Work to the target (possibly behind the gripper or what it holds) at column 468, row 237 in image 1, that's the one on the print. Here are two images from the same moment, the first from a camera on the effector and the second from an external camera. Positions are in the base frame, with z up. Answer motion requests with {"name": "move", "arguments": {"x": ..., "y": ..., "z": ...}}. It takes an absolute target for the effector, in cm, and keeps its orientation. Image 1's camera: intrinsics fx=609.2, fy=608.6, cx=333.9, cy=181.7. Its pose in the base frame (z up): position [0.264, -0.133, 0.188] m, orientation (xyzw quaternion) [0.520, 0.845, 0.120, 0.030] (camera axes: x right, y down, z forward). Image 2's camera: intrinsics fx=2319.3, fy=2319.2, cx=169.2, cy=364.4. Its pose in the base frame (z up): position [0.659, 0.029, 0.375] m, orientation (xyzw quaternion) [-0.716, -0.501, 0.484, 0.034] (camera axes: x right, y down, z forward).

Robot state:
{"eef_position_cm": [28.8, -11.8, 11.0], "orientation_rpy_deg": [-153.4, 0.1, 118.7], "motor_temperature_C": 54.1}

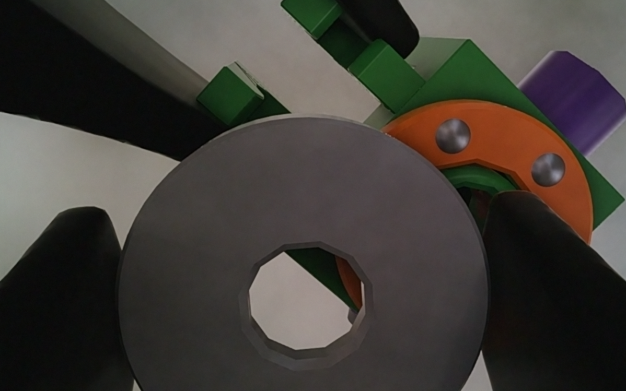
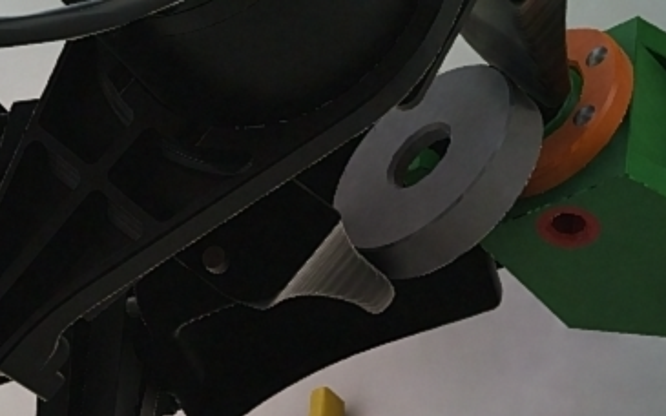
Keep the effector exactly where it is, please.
{"name": "move", "arguments": {"x": 28.8, "y": -11.8, "z": 11.0}}
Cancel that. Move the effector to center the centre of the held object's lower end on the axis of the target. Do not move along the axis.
{"name": "move", "arguments": {"x": 27.3, "y": -9.8, "z": 11.0}}
